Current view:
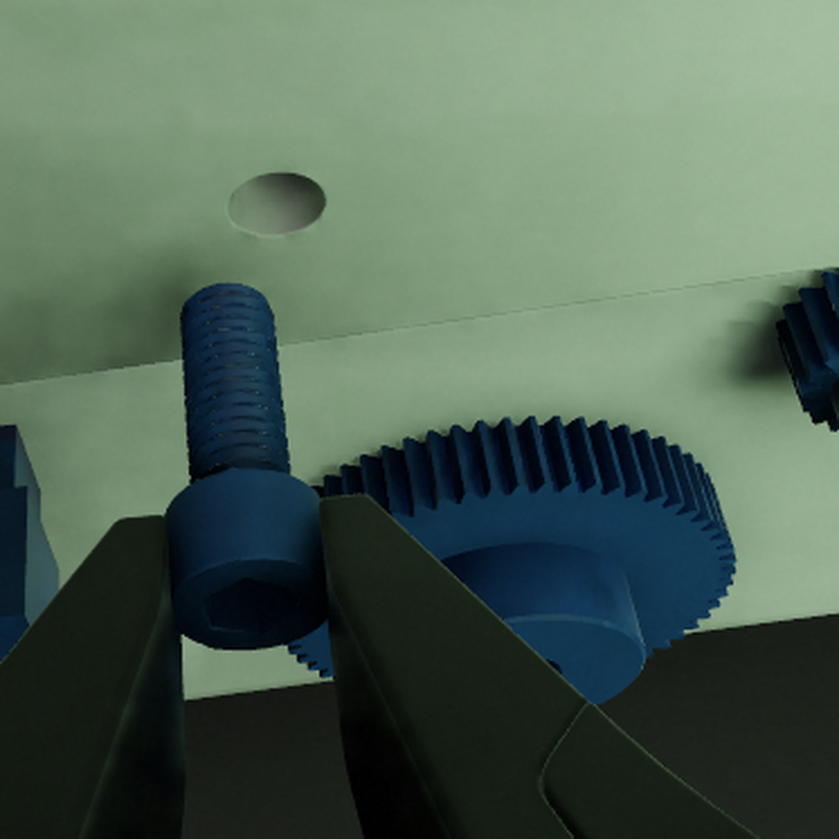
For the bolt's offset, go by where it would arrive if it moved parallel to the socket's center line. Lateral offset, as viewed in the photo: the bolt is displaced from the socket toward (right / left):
Left
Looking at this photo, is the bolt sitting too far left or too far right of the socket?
It's sitting too far left.
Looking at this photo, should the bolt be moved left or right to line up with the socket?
It should be moved right.
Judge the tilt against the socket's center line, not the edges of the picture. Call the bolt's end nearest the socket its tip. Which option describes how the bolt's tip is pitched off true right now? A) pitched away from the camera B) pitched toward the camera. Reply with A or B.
A
